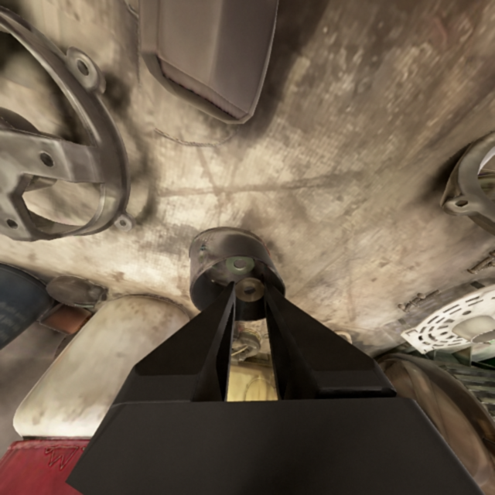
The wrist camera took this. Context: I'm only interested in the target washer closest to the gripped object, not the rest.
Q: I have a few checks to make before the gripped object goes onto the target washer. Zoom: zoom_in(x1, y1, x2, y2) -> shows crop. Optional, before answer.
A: zoom_in(200, 220, 300, 320)
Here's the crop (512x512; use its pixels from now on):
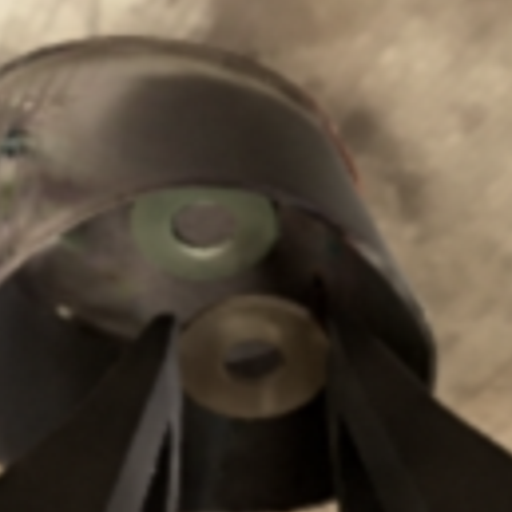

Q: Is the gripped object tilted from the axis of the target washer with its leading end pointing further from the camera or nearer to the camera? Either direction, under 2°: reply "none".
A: further

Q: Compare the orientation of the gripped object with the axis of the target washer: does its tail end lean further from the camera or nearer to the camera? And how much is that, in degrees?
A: nearer, 6°

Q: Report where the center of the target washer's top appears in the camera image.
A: [205, 227]

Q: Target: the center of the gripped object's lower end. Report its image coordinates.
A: [252, 354]

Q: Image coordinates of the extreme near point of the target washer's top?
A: [203, 168]

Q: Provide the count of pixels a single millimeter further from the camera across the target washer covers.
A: 4.2

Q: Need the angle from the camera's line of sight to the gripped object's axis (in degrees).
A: 45°

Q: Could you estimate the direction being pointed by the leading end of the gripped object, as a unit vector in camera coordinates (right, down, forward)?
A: [-0.02, -0.49, 0.87]

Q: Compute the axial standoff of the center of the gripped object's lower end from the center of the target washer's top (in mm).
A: 26.4 mm

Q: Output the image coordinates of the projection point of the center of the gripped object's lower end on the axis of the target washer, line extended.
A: [200, 345]

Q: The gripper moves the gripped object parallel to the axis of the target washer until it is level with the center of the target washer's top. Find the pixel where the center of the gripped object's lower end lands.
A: [248, 235]
